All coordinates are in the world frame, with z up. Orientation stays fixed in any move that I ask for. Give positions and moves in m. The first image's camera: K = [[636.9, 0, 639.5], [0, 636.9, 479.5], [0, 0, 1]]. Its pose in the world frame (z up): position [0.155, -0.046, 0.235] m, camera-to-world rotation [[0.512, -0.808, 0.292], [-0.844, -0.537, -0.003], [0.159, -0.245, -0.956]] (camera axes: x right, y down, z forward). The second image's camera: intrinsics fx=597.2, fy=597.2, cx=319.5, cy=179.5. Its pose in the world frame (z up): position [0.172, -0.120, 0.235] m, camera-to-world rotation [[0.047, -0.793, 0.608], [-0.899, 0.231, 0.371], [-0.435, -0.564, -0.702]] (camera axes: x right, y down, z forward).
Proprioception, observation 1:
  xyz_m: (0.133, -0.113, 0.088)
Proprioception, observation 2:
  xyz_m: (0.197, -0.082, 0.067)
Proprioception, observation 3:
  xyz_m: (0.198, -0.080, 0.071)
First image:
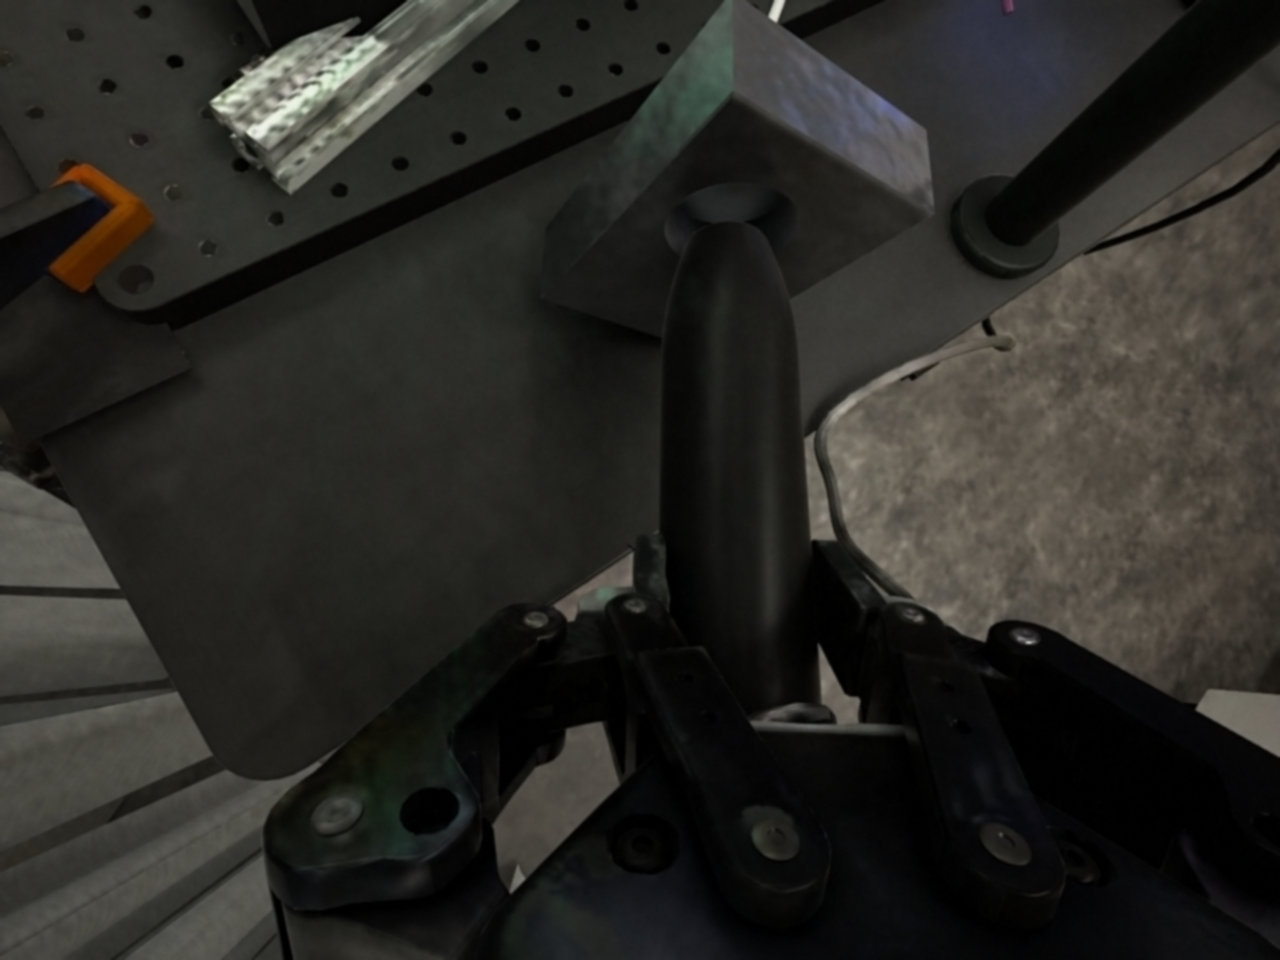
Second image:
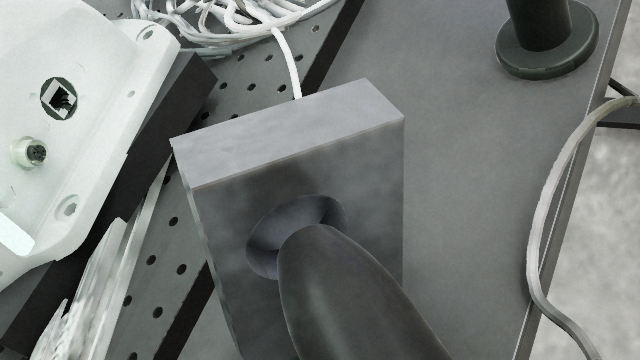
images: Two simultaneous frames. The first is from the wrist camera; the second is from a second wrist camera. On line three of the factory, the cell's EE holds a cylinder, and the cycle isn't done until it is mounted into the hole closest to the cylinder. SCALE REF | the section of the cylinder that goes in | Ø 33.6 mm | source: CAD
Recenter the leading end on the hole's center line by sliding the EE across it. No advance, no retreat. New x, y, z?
(0.198, -0.080, 0.078)

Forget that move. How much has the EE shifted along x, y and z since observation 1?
(0.065, 0.033, -0.017)
